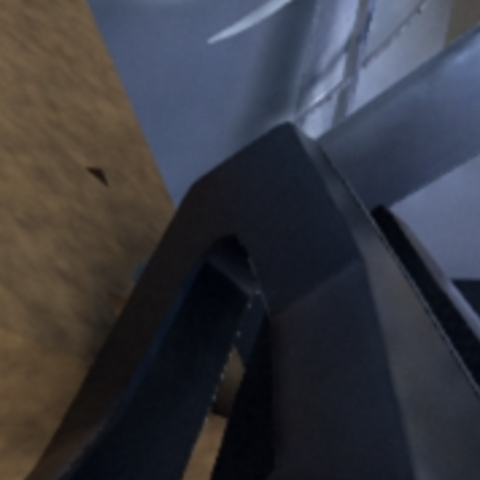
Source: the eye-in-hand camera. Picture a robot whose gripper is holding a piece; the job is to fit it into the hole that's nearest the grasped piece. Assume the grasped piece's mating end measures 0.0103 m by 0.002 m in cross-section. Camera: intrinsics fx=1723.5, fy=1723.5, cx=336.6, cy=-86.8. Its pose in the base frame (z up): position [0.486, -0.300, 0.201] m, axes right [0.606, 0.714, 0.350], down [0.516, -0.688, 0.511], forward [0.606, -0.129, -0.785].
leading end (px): (158, 298)
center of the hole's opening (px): (155, 322)
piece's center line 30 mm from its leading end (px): (382, 156)
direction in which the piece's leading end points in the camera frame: [-0.78, 0.54, 0.32]
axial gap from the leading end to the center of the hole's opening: 1.1 mm
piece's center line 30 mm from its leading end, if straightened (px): (347, 95)
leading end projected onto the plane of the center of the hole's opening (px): (152, 305)
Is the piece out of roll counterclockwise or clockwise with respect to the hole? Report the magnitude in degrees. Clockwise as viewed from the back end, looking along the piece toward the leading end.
clockwise, 13 degrees
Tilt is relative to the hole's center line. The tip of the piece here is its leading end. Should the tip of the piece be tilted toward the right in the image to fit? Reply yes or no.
yes
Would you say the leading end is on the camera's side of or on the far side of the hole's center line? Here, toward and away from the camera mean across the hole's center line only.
far side
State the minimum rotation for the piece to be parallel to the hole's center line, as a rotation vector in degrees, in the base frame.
[-14, -1, 5]
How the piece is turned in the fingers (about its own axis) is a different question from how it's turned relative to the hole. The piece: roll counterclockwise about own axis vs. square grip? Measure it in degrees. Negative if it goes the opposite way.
0
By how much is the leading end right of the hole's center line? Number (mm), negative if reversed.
-1.5
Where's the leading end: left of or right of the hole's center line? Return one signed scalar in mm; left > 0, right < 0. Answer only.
1.5
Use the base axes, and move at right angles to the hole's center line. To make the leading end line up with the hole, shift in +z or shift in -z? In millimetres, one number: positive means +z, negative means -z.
2.8
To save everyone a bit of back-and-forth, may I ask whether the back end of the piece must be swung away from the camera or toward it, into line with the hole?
Away
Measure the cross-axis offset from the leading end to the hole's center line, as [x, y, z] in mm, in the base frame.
[-0.5, 0.0, 2.8]
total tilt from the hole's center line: 15 degrees
